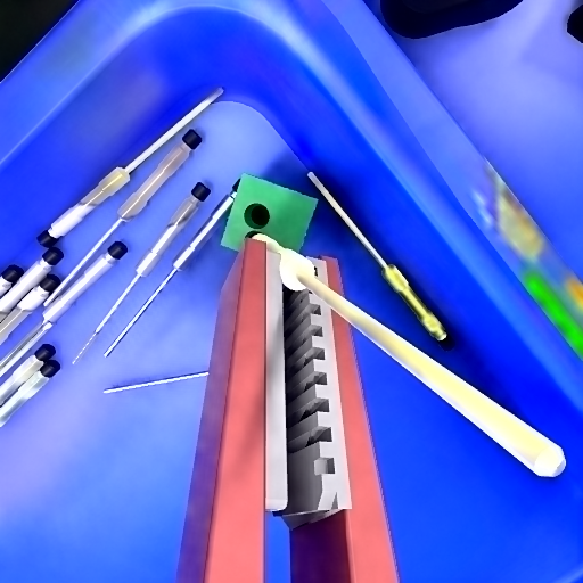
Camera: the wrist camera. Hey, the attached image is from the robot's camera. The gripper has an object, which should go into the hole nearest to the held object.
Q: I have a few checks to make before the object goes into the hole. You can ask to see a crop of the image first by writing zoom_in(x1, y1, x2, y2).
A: zoom_in(200, 170, 320, 290)
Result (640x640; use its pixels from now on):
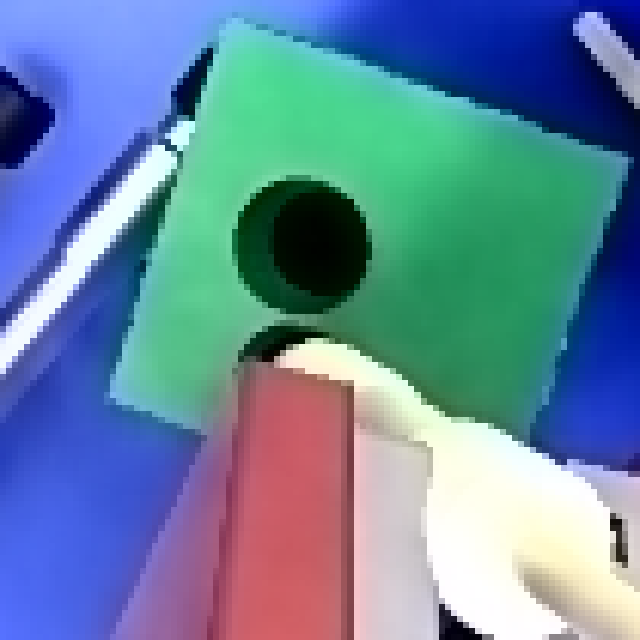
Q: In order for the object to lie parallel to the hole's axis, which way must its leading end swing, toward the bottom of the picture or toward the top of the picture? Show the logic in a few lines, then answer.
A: Leading end at [287, 377]
50 mm back along its center line: [612, 617]
If it were straight, that would be at [191, 511]
The difference has a component of 118.7 px toward the bottom of the picture
At about 35.14 px/mm, that's 118.7 / 35.14 = 3.4 mm
Its back end leans asin(3.4 / 50) = 4° that way, so its leading end points toward the top of the picture
Answer: Down
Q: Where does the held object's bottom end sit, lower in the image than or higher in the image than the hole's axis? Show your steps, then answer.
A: Leading end at [287, 377], hole at [301, 246]
Gap along the axis ≈ 1.1 mm
Pushed straight in, it lands at [288, 376]
Its miss has a component of 129.0 px toward the bottom of the picture
Scale that way ≈ 19.4 px/mm
Offset = 129.0 / 19.4 = 6.6 mm
Answer: Lower
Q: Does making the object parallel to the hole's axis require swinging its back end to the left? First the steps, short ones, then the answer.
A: Leading end at [287, 377]
50 mm back along its center line: [612, 617]
If it were straight, that would be at [191, 511]
The difference has a component of 419.7 px to the right
At about 35.97 px/mm, that's 419.7 / 35.97 = 11.7 mm
Its back end leans asin(11.7 / 50) = 14° that way, so its leading end points to the left
Answer: Yes
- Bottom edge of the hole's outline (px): [302, 316]
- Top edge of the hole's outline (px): [300, 176]
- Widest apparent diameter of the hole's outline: 139 px
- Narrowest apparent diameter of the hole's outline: 135 px
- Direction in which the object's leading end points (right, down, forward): [-0.28, -0.26, 0.92]
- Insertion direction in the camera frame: [-0.05, -0.21, 0.98]
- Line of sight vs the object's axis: 13 degrees
